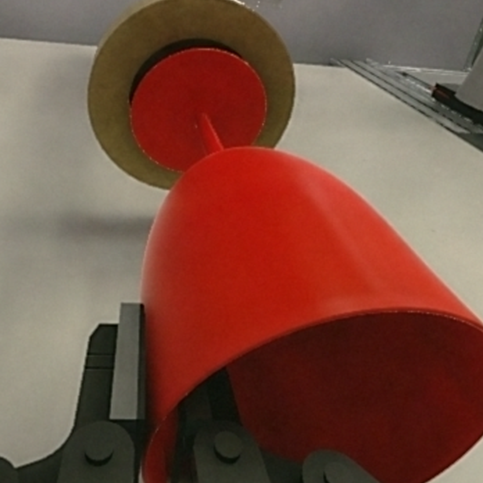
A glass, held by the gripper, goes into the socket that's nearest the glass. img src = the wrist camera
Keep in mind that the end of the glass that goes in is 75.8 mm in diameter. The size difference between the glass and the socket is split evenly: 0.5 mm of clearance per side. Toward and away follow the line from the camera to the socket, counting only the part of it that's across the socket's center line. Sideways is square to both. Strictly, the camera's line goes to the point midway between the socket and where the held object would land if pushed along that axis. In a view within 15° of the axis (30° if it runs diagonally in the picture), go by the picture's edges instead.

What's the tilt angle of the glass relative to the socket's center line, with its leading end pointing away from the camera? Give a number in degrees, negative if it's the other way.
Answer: -3
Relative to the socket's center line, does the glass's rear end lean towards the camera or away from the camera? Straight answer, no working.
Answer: away
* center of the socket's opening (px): (194, 102)
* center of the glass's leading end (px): (199, 113)
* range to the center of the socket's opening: 25.8 cm
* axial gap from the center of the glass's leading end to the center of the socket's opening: 16.5 mm
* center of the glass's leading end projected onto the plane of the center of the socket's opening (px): (194, 103)
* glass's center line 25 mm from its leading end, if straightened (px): (206, 132)
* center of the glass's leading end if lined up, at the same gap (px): (198, 113)
